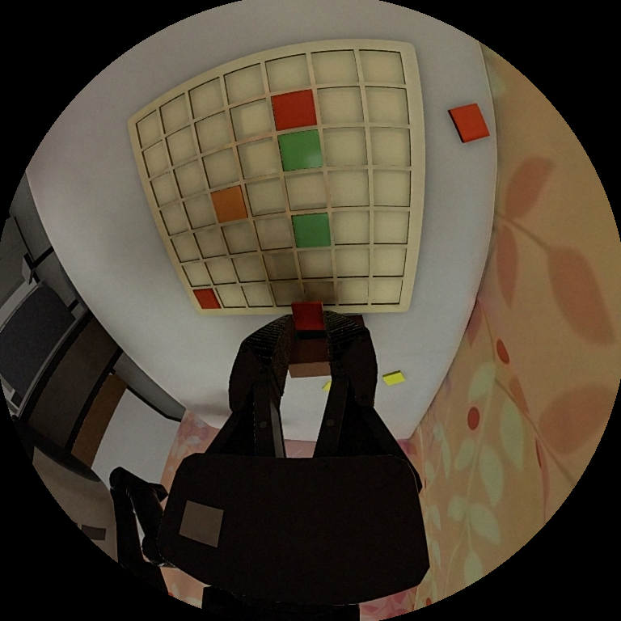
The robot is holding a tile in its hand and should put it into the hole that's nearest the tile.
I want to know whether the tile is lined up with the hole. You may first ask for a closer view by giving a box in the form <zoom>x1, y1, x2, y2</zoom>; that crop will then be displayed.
<zoom>260, 260, 360, 360</zoom>
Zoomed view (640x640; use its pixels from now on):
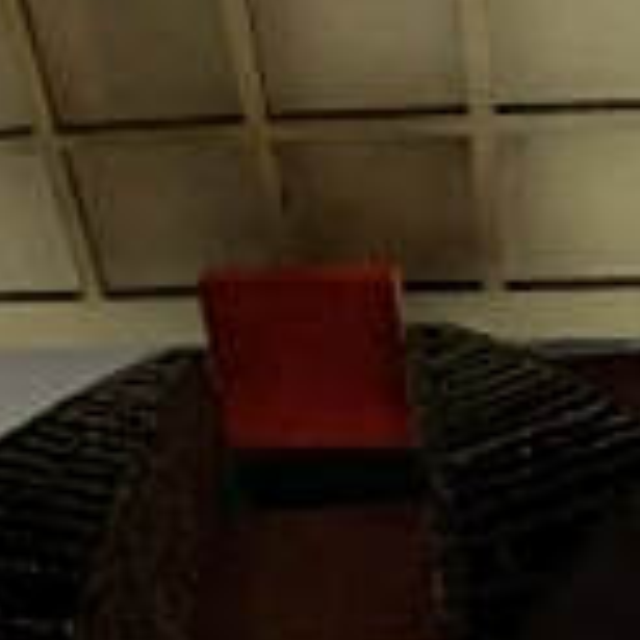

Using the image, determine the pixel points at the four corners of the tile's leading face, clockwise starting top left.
(235, 429), (418, 430), (414, 446), (229, 445)

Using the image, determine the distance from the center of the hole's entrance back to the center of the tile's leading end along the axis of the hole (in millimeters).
7.8 mm

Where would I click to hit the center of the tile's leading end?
(323, 437)

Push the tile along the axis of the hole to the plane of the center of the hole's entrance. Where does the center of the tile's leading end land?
(329, 477)

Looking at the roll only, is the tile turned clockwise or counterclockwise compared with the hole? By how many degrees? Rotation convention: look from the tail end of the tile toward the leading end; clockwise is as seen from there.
clockwise, 10°

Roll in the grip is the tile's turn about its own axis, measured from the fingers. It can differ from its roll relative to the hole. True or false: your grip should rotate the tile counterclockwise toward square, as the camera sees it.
True

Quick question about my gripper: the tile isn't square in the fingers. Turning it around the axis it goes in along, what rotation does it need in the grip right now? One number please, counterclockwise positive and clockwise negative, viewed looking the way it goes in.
10°

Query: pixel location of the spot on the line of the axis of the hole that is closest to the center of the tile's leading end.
(342, 439)

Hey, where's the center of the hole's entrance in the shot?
(348, 478)

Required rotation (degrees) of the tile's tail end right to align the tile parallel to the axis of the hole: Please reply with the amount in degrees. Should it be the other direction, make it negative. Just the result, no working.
0

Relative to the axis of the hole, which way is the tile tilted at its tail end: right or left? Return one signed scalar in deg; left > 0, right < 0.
0

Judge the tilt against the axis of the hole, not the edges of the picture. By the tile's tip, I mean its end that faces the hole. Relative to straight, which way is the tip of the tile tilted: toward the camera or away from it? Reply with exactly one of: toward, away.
toward

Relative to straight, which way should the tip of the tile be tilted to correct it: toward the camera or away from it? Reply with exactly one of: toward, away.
away

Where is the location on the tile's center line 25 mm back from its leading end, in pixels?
(295, 275)

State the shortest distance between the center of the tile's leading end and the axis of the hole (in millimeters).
2.7 mm
